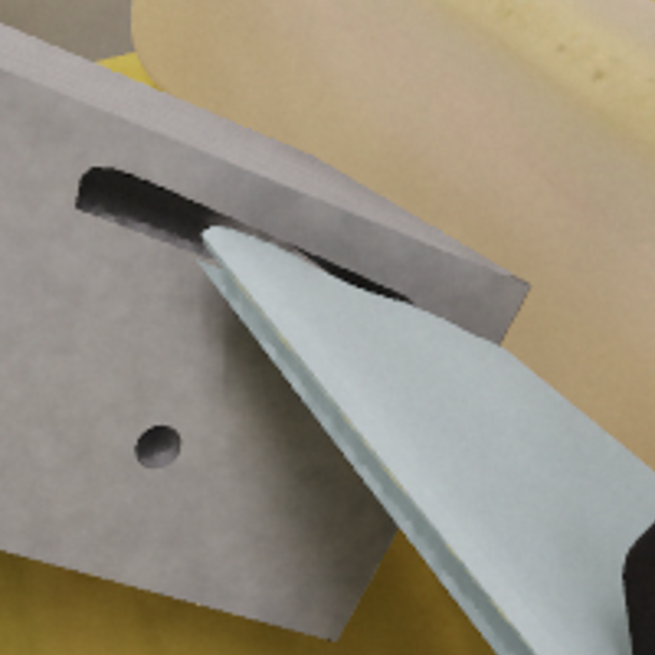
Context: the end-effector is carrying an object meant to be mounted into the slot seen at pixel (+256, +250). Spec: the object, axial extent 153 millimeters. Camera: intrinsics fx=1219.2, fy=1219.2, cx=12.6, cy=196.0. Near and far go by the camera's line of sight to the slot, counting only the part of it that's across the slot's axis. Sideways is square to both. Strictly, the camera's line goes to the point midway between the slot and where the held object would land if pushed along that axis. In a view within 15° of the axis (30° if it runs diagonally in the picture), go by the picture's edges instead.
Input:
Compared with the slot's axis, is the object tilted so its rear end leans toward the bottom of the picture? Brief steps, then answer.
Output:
Leading end at [363, 299]
30 mm back along its center line: [520, 452]
If it were straight, that would be at [534, 431]
The difference has a component of 25.1 px toward the bottom of the picture
At about 11.88 px/mm, that's 25.1 / 11.88 = 2.1 mm
Its rear end leans asin(2.1 / 30) = 4° that way, so its leading end points toward the top of the picture
Answer: yes
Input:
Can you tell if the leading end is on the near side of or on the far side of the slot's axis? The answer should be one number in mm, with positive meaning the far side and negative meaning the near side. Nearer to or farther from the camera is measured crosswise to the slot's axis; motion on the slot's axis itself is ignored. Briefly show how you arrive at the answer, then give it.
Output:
Leading end at [363, 299], slot at [256, 250]
Gap along the axis ≈ 5.2 mm
Pushed straight in, it lands at [340, 281]
Its miss has a component of 84.8 px to the far side
Scale that way ≈ 7.82 px/mm
Offset = 84.8 / 7.82 = 10.8 mm
Answer: 10.8
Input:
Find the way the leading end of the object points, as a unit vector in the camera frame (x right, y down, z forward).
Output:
[-0.18, -0.36, 0.92]
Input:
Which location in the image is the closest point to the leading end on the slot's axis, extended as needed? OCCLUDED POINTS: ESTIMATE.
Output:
[276, 267]
